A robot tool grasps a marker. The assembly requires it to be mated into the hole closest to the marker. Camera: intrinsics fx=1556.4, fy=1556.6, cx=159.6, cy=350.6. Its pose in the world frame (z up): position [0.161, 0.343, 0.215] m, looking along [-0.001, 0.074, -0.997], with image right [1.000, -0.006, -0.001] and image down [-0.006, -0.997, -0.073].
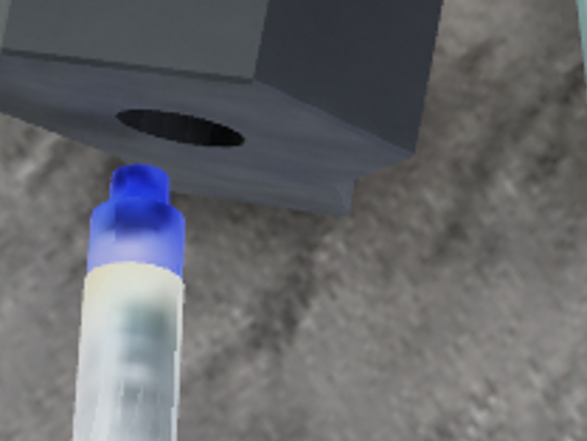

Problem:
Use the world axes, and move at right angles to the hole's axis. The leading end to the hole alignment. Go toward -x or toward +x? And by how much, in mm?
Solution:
3 mm +x

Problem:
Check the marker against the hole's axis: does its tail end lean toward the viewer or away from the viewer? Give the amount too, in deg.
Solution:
18.6° toward

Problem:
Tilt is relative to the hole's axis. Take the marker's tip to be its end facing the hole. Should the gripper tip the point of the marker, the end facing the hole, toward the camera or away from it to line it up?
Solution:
Toward the camera

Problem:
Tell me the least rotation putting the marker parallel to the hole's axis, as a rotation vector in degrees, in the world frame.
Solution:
[18, -4, -8]

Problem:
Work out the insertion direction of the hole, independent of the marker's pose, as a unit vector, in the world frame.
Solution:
[0.20, 0.98, 0.00]

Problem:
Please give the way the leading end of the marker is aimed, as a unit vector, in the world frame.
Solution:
[0.06, 0.95, -0.31]

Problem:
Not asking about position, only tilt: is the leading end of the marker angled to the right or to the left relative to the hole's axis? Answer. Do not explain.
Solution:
left

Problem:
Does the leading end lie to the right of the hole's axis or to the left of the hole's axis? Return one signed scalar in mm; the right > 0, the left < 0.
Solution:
-3

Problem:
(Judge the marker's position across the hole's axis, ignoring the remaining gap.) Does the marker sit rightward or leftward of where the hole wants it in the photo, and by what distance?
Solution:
Leftward, 3 mm
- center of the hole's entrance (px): (180,128)
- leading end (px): (140,178)
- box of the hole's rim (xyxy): [116, 109, 244, 147]
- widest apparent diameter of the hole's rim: 131 px
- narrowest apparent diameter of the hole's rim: 28 px
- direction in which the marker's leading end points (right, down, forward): [0.05, -0.92, 0.38]
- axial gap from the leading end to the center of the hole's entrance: 6 mm
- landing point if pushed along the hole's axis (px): (150,126)
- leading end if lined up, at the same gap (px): (170,181)
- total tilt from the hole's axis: 19.9°
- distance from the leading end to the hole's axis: 4 mm
